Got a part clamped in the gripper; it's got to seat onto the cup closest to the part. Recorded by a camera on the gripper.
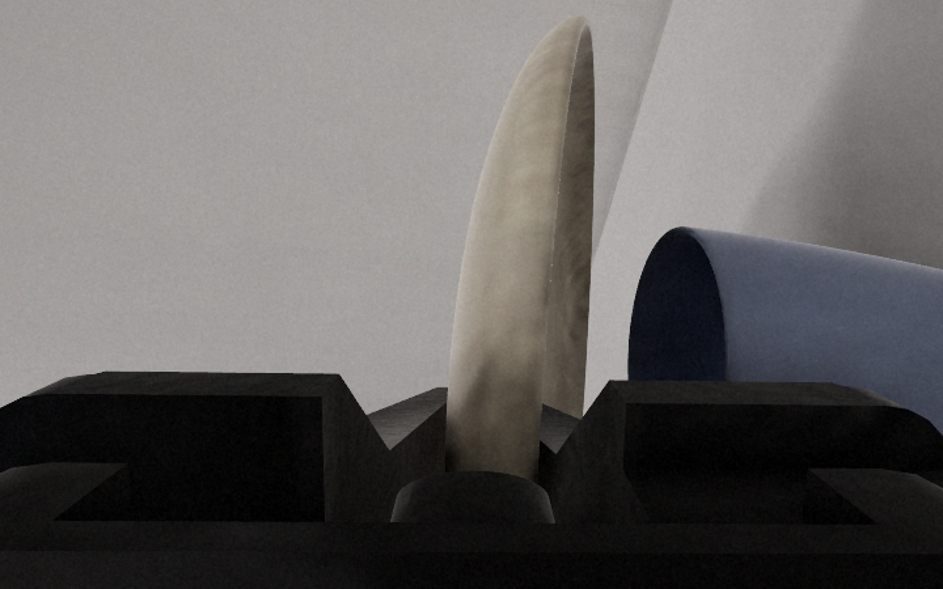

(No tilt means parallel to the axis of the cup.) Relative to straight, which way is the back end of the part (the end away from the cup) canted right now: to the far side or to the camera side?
Far side
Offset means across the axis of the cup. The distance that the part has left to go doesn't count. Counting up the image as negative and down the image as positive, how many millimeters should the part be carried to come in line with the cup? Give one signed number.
-3.1 mm
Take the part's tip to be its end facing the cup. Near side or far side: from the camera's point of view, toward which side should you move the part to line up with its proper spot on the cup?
Near side
